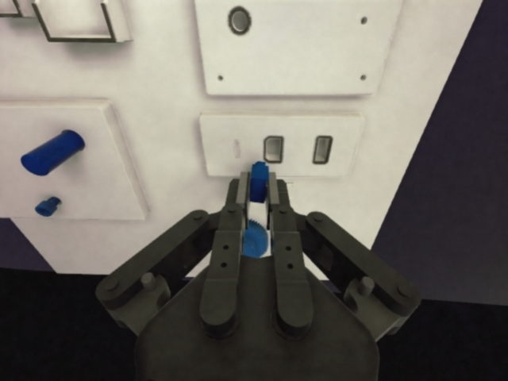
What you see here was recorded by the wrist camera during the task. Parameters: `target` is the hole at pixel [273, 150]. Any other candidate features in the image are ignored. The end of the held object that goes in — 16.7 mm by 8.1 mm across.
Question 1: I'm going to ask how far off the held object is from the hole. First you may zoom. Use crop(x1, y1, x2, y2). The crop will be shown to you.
crop(190, 120, 290, 220)
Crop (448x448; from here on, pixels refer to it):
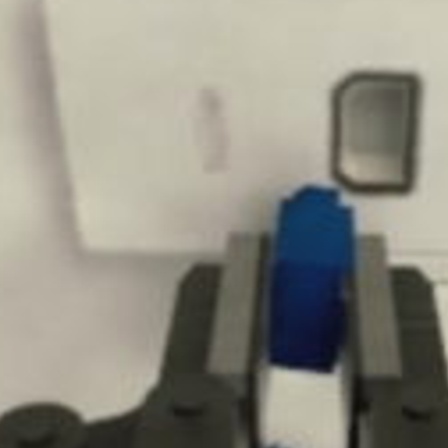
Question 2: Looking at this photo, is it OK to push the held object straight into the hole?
Not yet. Turn the held object 8° counterclockwise, as seen from its tail end. Shift the held object 11.4 mm right and 13.1 mm to the near side. Then slide it straight in.
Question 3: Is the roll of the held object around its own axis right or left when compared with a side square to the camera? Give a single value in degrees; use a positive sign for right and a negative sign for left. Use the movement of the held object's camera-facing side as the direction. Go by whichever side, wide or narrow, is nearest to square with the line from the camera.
6
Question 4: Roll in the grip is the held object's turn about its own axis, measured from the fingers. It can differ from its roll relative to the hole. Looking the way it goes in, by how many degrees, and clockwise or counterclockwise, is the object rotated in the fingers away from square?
It's rotated 8° clockwise away from square.
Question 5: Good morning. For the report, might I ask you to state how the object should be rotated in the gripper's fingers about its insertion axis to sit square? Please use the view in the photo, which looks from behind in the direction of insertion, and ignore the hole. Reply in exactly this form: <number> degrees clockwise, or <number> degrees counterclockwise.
8 degrees counterclockwise
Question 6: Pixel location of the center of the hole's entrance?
[374, 135]
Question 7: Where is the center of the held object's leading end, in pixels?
[309, 227]
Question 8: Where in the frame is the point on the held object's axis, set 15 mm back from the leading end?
[307, 277]
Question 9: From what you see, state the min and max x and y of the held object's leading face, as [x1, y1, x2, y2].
[283, 185, 339, 268]
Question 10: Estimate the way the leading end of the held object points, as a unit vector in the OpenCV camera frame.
[0.04, -0.61, 0.79]
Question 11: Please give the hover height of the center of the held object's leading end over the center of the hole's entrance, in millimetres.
7.9
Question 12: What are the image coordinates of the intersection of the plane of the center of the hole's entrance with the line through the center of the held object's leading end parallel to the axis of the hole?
[310, 203]
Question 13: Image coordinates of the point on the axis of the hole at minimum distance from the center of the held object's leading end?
[375, 157]
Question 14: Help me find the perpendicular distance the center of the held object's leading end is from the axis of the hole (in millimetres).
17.3
